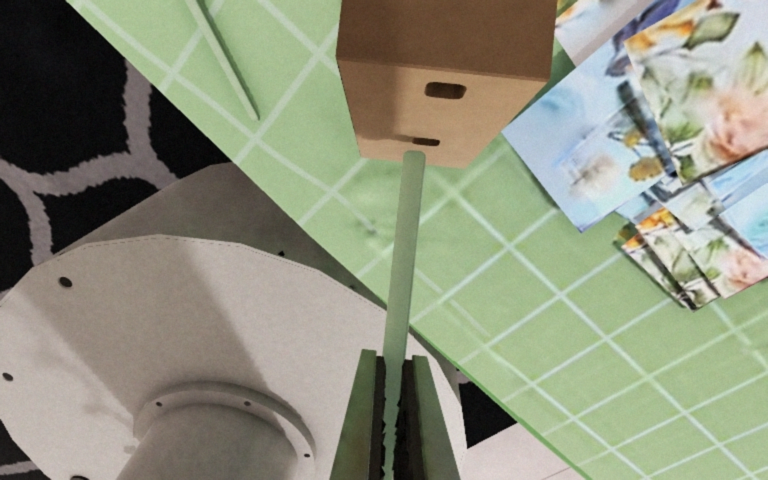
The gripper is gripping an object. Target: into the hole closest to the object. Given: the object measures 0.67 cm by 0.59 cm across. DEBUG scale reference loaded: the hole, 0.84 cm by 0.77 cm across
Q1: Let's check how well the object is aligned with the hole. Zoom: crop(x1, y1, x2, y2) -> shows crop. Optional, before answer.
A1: crop(350, 120, 500, 270)
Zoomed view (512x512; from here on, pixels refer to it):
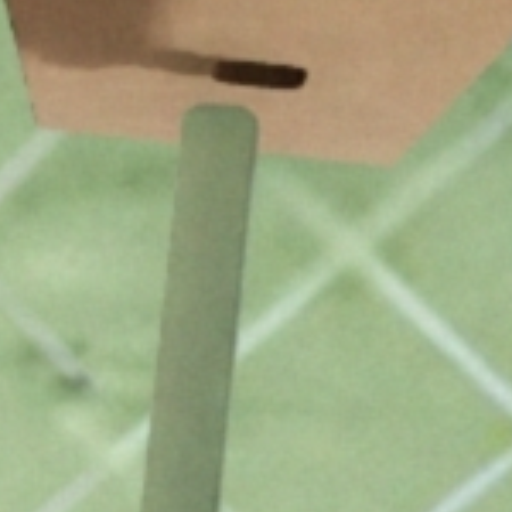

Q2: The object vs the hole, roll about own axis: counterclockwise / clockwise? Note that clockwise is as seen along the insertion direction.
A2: Counterclockwise

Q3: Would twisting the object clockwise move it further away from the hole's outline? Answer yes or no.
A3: No

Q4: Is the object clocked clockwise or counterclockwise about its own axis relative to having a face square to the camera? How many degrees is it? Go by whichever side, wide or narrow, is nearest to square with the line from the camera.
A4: 6° counterclockwise

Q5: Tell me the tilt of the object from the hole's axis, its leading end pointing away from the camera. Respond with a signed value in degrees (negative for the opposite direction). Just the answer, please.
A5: 11

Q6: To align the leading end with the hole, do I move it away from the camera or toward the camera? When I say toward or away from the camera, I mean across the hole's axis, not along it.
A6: Away

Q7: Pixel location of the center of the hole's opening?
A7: (259,75)

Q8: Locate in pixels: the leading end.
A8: (222,115)

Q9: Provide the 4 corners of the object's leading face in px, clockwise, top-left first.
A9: (181,99), (258,102), (261,131), (188,128)

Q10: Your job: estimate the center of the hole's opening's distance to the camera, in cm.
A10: 12.4 cm

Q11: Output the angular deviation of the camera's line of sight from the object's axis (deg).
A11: 65

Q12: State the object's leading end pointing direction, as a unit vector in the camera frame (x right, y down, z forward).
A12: [0.11, -0.97, 0.22]

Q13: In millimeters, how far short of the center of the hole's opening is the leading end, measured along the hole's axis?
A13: 4 mm

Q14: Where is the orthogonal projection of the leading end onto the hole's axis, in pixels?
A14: (253,123)

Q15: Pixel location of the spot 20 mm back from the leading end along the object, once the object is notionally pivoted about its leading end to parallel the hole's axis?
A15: (198,338)

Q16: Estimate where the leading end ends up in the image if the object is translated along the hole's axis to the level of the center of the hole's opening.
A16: (227,66)
